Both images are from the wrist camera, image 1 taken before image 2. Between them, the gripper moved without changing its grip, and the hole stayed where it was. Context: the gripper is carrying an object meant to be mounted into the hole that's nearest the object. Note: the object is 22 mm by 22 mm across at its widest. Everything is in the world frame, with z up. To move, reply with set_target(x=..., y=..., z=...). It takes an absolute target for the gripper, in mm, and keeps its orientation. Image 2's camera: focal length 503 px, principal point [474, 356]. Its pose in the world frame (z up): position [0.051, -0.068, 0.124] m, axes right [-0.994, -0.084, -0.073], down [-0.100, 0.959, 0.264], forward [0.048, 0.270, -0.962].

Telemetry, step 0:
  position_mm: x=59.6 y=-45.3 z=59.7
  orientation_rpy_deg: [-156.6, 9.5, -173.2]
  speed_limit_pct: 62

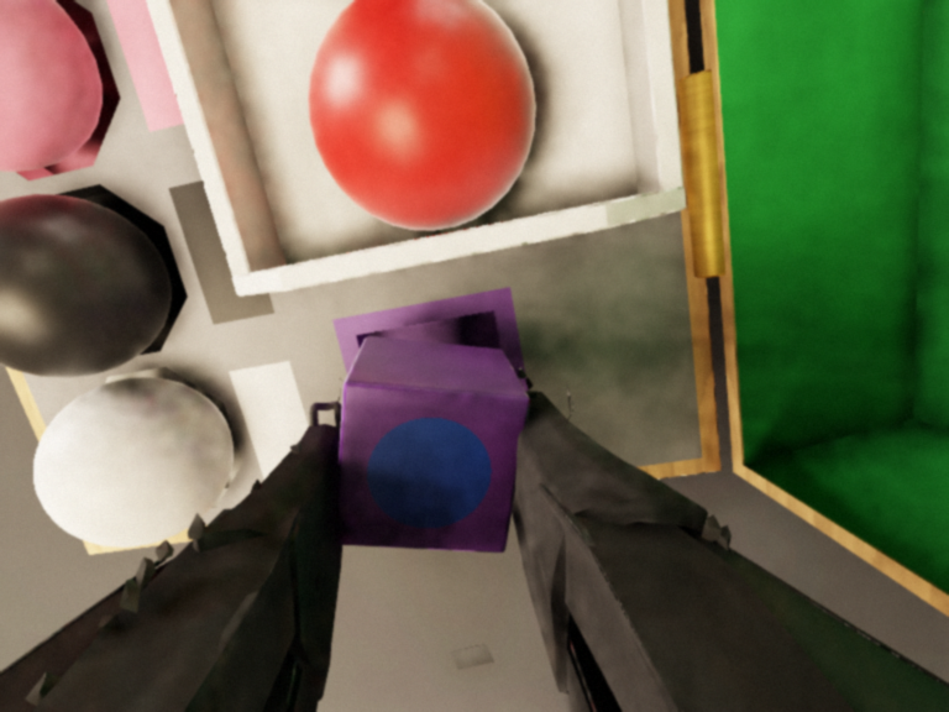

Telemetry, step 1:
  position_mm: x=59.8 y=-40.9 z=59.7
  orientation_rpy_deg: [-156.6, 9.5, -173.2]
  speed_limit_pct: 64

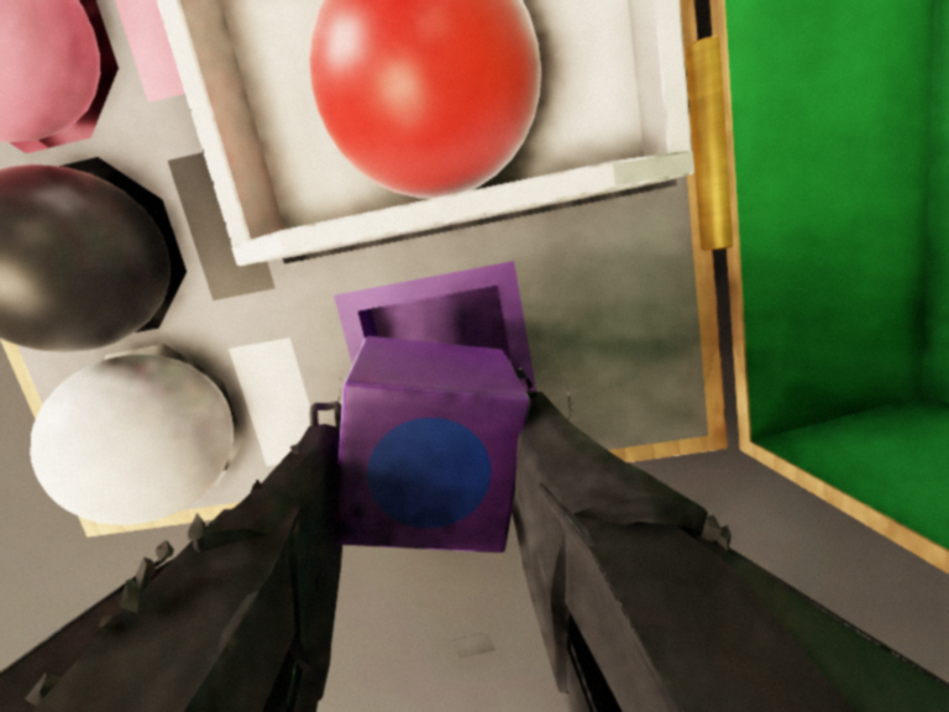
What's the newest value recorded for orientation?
[-156.6, 9.5, -173.2]
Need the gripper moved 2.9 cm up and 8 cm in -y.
set_target(x=59.8, y=-120.9, z=88.7)
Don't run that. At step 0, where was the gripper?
x=59.6 y=-45.3 z=59.7
